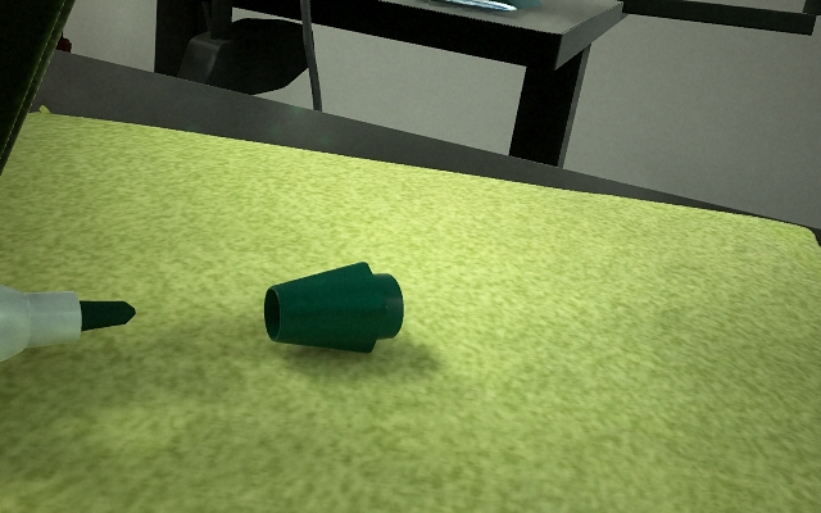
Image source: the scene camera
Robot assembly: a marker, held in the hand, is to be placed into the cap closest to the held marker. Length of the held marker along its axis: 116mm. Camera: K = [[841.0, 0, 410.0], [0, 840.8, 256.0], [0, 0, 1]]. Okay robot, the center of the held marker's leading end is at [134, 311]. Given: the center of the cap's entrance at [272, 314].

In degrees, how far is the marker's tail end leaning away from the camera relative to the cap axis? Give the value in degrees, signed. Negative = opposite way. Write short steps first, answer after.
If it were straight, the marker would be seen about 81° from end-on
It's seen about 70° from end-on
Its tail end leans 81 - 70 = 11° nearer to the camera, so its leading end points further from the camera
=> -11
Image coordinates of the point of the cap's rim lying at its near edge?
[280, 313]
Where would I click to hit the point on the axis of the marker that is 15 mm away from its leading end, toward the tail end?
[57, 317]
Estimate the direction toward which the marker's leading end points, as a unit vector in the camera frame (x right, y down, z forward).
[0.78, -0.04, 0.62]
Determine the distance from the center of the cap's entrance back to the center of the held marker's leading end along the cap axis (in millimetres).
28.5
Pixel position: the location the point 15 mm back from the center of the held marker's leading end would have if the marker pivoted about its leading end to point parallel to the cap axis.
[54, 316]
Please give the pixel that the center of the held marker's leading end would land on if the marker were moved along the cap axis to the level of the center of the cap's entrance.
[269, 303]
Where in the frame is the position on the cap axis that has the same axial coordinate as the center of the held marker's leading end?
[136, 323]
